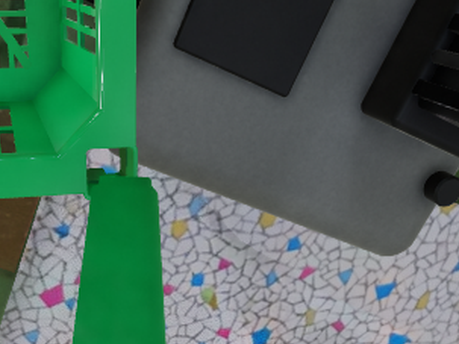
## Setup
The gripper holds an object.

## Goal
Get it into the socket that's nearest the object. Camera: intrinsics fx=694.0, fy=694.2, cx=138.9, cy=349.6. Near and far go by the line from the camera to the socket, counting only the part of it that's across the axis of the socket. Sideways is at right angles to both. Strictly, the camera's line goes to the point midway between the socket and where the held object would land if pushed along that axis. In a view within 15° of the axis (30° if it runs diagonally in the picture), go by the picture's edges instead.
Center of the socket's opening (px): [110, 172]
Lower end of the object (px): [125, 200]
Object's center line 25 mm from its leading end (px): [124, 239]
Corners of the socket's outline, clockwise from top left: [85, 149], [133, 147], [133, 194], [87, 196]
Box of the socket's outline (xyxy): [85, 147, 133, 196]
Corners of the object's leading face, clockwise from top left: [99, 175], [151, 176], [150, 223], [100, 223]
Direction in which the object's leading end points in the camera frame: [0.00, -0.61, 0.80]
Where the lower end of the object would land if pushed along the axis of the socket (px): [110, 174]
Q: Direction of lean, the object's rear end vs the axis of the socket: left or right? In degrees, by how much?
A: Left, 13°
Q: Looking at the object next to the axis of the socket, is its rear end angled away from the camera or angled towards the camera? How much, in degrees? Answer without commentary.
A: 0°
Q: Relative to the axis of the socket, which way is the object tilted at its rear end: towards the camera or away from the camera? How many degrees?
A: 0°
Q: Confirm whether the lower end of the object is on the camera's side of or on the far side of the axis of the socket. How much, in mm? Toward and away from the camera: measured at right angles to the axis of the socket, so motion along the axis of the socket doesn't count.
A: Far side, 0.8 mm
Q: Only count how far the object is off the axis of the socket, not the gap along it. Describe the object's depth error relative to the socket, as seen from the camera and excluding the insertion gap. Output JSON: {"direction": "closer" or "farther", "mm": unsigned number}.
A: {"direction": "farther", "mm": 0.8}
